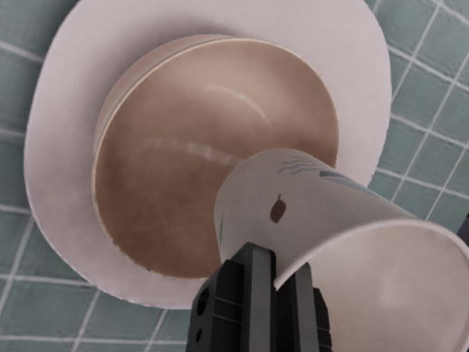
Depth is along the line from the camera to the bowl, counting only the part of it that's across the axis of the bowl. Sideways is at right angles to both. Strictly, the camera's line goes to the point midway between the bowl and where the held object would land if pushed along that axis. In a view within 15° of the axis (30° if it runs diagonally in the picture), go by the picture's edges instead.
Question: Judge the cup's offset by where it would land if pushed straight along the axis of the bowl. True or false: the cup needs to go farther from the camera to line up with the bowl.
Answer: False

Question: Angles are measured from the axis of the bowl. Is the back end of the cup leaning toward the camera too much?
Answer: Yes

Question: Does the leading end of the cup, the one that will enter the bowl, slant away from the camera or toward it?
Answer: away

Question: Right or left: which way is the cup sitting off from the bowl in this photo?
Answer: right

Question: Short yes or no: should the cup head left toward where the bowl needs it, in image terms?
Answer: Yes

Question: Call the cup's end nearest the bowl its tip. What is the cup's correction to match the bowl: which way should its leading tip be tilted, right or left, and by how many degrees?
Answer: Left, 4 degrees

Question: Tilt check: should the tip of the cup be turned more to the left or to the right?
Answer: left

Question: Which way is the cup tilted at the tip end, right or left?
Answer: Right
